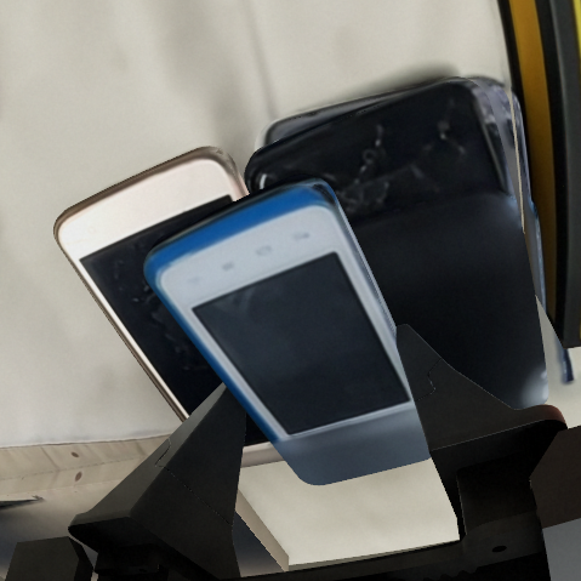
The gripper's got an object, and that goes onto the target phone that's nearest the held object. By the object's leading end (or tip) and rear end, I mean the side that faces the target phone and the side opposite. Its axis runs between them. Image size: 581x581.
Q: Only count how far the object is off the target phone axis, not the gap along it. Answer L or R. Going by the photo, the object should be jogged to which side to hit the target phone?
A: R

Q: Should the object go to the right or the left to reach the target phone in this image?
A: The right

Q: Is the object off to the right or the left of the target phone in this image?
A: The left

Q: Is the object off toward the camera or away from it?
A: away
